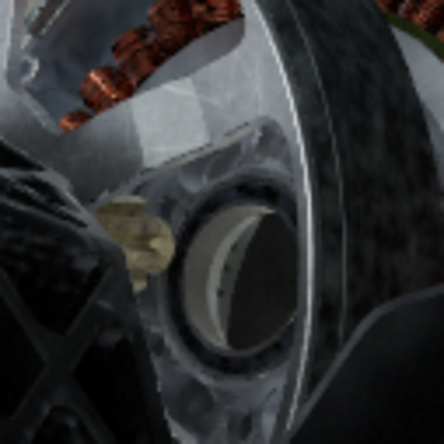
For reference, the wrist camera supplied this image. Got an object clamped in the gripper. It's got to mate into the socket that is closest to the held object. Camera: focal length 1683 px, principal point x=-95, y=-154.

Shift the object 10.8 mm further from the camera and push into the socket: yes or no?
No. That move goes the wrong way. Swing the object's tail end 10.5° toward the top of the picture and 3.0° further from the camera, pivoting on its leading end. Shift the object 10.8 mm nearer to the camera. Then push it straight in.
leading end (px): x=152, y=244
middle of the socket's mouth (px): x=240, y=276
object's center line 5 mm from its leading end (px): x=121, y=243
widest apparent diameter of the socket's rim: 146 px
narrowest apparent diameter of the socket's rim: 113 px
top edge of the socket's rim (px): x=260, y=205
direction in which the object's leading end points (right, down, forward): [0.76, 0.18, 0.63]
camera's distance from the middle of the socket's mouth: 18.4 cm
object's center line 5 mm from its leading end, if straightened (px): x=122, y=234
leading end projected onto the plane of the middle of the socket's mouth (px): x=166, y=249
